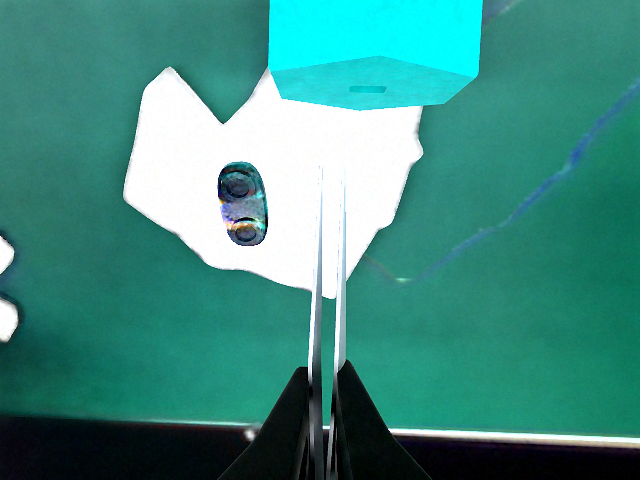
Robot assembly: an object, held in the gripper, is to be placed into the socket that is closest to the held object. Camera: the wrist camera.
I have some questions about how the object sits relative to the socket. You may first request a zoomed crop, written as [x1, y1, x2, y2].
[180, 70, 430, 320]
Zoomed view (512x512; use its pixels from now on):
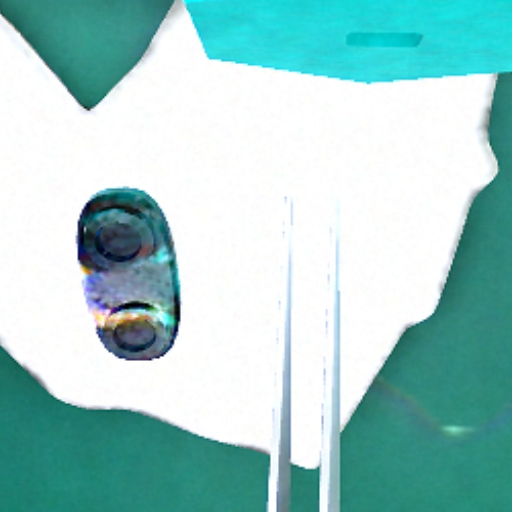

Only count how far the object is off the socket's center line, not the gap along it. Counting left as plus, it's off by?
7.1 mm

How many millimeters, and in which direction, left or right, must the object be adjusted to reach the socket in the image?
7.1 mm, right

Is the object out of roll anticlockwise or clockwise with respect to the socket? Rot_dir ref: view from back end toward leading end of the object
Anticlockwise

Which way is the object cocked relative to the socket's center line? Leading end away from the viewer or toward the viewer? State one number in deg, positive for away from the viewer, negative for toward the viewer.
0

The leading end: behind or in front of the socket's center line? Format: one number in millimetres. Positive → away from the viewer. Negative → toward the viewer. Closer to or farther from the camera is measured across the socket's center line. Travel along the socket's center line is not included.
0.3

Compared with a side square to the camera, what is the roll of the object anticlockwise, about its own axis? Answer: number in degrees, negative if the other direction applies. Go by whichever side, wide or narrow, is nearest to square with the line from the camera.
14
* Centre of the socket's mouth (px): (383, 39)
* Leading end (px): (311, 195)
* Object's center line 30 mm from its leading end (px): (304, 467)
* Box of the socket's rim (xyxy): [344, 31, 424, 47]
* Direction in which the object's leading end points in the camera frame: [0.02, -1.00, -0.07]
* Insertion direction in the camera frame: [0.03, -1.00, -0.08]
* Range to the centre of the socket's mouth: 10.4 cm
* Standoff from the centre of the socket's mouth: 16.6 mm
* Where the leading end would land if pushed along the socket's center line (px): (317, 39)
